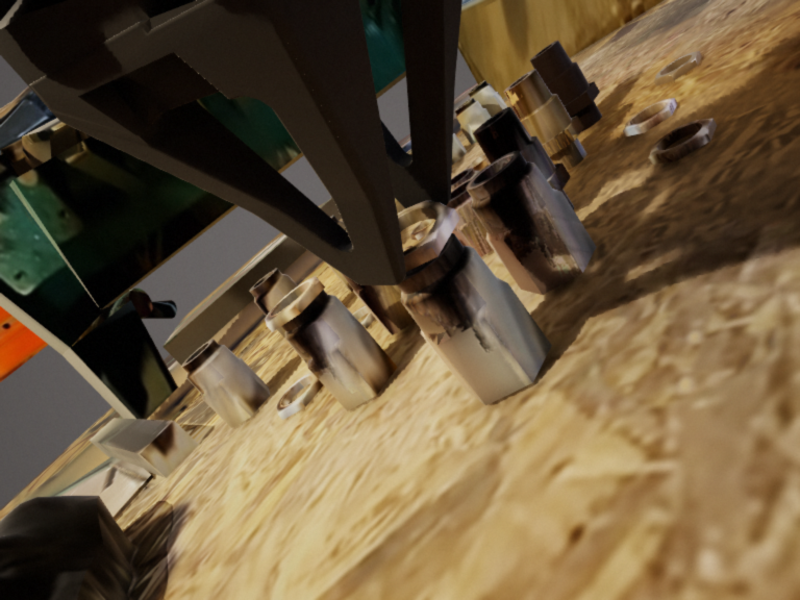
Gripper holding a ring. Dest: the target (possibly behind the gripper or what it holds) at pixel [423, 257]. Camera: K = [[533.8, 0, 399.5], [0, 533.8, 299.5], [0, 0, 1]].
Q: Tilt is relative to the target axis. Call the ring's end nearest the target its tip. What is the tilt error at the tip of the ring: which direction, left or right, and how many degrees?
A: Left, 3°

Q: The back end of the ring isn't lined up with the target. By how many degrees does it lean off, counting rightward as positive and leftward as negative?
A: +3°

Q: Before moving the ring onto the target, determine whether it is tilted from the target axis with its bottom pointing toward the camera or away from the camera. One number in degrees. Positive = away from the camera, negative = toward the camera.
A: +14

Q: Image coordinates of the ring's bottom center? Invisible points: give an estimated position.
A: (412, 242)

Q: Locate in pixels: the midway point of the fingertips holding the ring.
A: (407, 241)

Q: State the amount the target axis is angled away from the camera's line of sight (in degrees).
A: 75

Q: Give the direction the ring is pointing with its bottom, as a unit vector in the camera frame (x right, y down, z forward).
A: [0.51, 0.68, 0.52]

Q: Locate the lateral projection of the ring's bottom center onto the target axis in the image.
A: (412, 242)

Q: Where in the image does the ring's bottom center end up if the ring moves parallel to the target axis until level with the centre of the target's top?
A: (423, 257)
